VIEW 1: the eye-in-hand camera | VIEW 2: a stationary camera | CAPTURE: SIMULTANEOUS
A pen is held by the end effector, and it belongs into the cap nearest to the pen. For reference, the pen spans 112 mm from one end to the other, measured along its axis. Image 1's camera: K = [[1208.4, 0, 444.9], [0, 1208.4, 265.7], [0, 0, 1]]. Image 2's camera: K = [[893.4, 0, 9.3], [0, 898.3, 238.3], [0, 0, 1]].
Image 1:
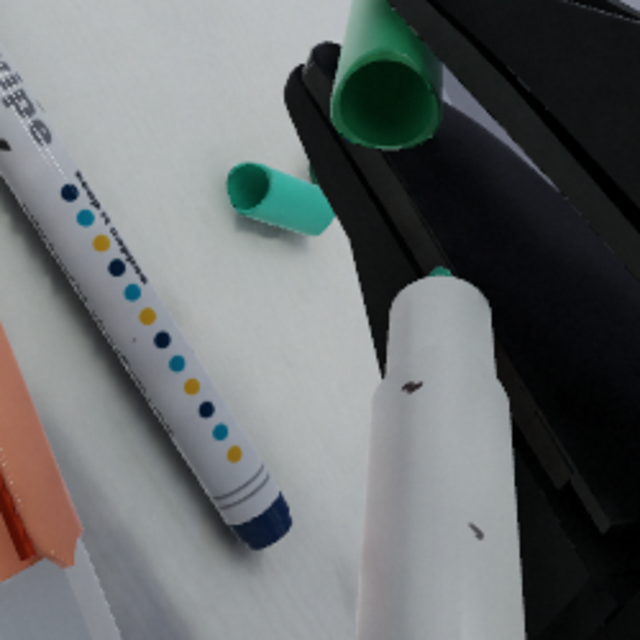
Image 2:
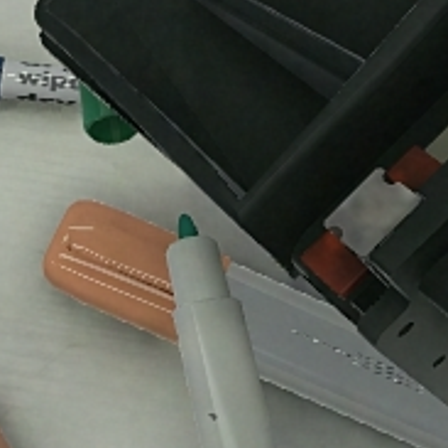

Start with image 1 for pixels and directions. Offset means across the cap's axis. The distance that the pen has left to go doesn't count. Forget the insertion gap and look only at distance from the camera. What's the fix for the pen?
Move it toward the camera.
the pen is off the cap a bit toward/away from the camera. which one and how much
away, 8.5 mm
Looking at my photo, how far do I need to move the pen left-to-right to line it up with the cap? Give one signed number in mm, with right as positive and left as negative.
-6.4 mm
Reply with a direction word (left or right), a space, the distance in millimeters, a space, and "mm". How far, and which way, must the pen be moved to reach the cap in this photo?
left 6.4 mm
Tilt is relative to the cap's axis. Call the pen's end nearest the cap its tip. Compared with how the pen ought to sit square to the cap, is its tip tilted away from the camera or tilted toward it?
Toward it
